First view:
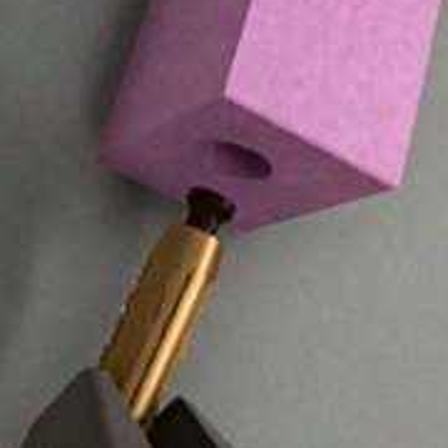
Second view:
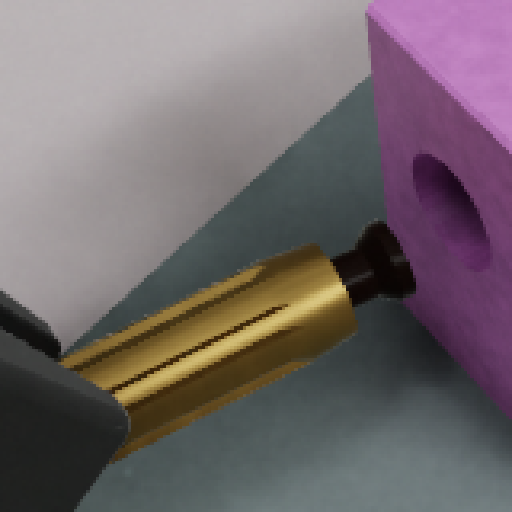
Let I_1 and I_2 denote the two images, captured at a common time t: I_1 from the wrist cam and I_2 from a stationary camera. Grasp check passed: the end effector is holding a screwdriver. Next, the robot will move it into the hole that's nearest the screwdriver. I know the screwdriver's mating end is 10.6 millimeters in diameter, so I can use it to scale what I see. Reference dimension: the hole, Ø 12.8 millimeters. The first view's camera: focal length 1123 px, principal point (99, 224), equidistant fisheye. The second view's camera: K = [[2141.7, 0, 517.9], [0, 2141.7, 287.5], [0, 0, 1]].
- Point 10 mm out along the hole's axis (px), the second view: (364, 262)
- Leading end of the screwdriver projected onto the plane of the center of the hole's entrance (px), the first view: (224, 162)

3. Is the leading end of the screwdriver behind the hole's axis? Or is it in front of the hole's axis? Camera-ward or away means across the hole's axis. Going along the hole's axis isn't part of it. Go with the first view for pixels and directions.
Behind

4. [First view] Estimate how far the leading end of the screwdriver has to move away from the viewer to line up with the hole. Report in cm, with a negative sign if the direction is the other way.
-0.18
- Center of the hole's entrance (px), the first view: (232, 160)
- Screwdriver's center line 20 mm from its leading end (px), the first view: (159, 317)

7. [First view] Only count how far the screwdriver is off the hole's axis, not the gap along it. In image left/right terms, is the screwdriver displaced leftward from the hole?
Yes

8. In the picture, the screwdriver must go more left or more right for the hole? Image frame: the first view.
More right
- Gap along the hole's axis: 0.61 cm
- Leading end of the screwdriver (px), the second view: (398, 255)
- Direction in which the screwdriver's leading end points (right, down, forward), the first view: [0.42, -0.86, 0.29]
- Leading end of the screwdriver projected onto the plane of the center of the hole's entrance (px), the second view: (451, 225)

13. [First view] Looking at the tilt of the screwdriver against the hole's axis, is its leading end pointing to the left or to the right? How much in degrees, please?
Right, 7 degrees
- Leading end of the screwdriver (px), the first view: (213, 198)

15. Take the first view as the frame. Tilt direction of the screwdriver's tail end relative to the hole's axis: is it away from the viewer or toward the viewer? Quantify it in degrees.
0 degrees
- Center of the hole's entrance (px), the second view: (451, 212)
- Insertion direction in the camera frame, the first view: [0.31, -0.90, 0.30]
